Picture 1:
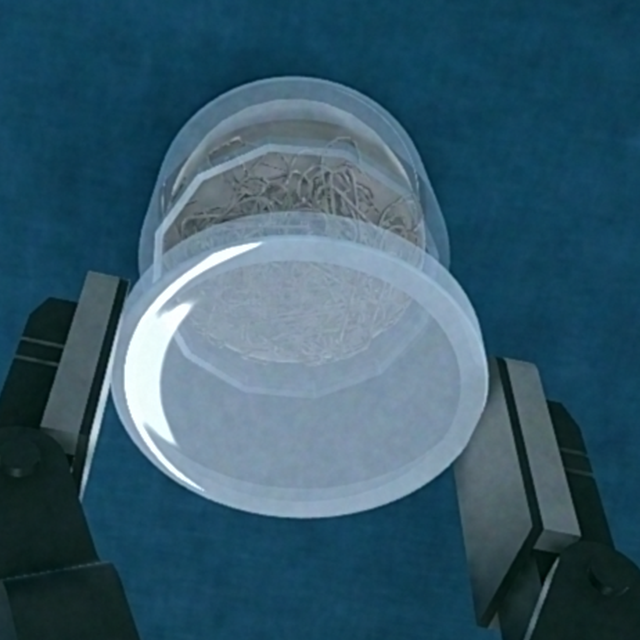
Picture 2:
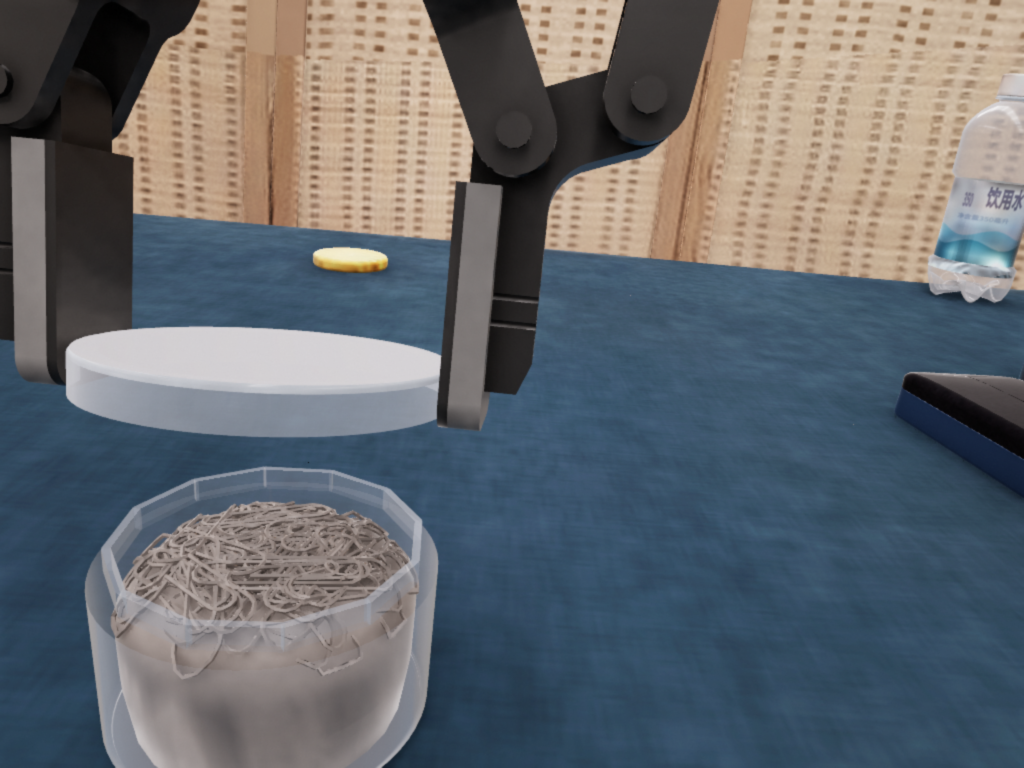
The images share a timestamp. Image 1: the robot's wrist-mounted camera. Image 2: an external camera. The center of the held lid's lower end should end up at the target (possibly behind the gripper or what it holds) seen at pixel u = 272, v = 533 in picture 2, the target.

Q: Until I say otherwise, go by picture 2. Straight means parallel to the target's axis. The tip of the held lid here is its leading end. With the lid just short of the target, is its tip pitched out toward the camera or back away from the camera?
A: Out toward the camera
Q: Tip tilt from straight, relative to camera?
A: 9.3° toward the camera.
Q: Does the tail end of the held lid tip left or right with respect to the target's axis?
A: Right
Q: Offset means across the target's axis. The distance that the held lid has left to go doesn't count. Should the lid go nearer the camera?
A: Yes
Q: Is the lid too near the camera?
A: No
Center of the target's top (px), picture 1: [293, 278]
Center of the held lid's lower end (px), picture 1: [296, 363]
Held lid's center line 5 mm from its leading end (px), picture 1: [295, 384]
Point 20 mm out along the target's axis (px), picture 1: [294, 332]
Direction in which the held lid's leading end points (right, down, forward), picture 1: [0.08, -0.56, 0.82]
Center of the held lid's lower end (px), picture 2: [271, 392]
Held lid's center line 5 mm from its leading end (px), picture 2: [272, 362]
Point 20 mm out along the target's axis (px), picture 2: [271, 428]
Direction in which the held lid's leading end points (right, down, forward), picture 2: [-0.09, 0.98, 0.17]
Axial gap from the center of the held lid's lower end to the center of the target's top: 25.6 mm
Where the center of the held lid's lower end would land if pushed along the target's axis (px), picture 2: [272, 525]
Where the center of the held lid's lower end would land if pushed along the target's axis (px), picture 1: [294, 290]
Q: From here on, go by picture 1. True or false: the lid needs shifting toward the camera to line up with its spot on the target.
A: True
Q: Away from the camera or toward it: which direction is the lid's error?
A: Away from the camera.
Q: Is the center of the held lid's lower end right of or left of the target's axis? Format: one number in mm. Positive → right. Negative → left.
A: 0.1
